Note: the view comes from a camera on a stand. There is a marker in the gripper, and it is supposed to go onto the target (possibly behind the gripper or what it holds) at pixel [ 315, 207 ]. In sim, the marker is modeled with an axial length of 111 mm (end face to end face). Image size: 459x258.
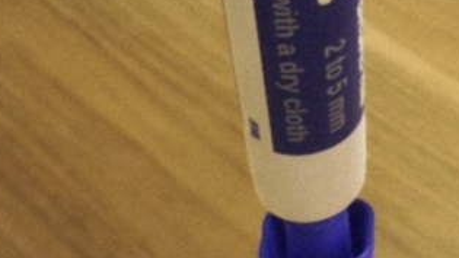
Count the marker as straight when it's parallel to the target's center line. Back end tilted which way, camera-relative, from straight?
Toward the camera.
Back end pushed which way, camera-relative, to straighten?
Away from the camera.
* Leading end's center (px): (310, 175)
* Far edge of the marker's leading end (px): (305, 131)
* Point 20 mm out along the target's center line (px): (305, 115)
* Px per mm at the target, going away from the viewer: 4.7
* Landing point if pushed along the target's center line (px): (314, 209)
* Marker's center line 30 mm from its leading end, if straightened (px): (294, 23)
